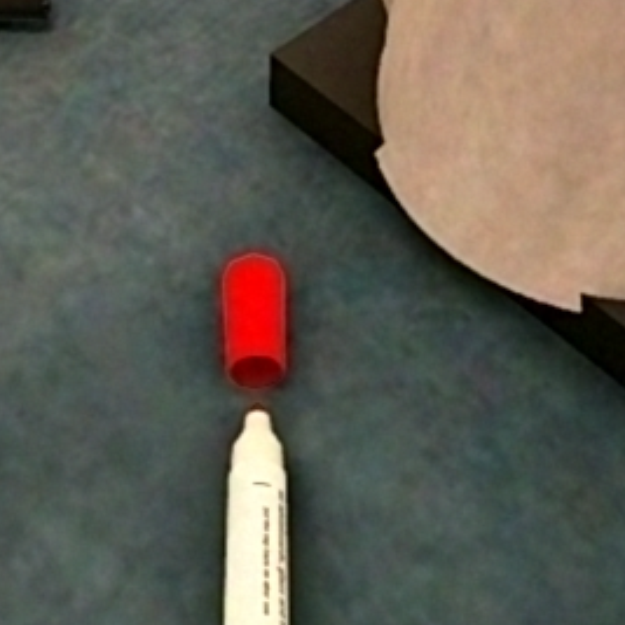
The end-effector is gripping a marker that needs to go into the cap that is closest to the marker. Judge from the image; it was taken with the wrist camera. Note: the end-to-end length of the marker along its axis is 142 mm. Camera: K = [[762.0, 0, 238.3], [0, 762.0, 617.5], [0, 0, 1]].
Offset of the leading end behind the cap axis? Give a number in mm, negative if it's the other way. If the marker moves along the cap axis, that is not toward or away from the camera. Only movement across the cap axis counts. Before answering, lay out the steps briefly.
Leading end at (257, 403), cap at (256, 371)
Gap along the axis ≈ 6.5 mm
Pushed straight in, it lands at (257, 383)
Its miss has a component of 12.1 px away from the viewer
Scale that way ≈ 2.25 px/mm
Offset = 12.1 / 2.25 = 5.4 mm
Answer: +5.4
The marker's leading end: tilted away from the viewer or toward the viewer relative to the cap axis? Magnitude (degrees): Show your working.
If it were straight, the marker would be seen about 56° from end-on
It's seen about 45° from end-on
Its back end leans 56 - 45 = 11° toward the viewer, so its leading end points away from the viewer
Answer: away, 11°
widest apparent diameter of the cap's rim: 49 px
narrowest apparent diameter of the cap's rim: 31 px
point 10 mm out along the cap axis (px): (257, 403)
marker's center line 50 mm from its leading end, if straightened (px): (262, 573)
